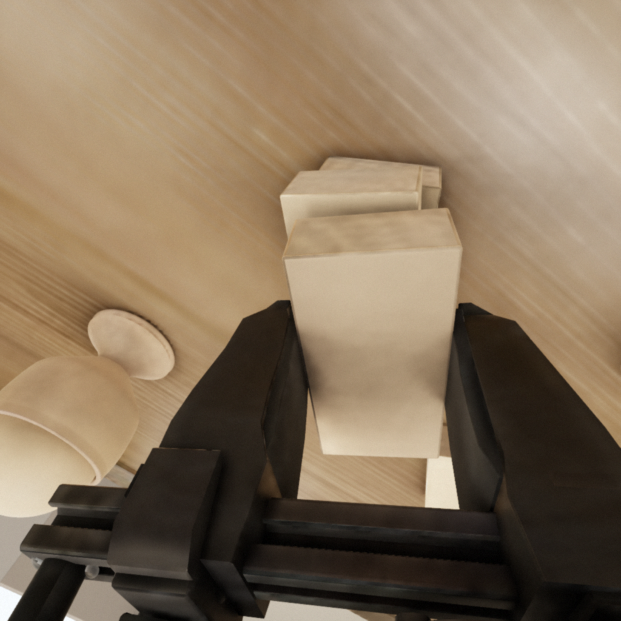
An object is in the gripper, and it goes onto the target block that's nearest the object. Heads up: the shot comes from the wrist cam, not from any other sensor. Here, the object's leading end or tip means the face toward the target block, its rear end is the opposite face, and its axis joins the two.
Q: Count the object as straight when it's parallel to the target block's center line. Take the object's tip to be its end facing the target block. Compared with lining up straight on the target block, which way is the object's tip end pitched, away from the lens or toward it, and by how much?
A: Away from the lens, 2°
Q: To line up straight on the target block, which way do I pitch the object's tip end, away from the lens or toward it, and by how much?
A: Toward the lens, 2°
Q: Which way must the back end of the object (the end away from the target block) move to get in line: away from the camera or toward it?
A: Away from the camera
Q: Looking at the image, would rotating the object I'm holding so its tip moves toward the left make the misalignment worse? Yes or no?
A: Yes
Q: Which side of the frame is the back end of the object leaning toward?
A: Right
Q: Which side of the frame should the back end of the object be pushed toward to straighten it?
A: Left
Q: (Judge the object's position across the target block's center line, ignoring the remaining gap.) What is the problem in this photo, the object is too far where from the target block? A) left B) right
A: B
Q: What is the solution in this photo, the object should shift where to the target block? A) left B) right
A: A
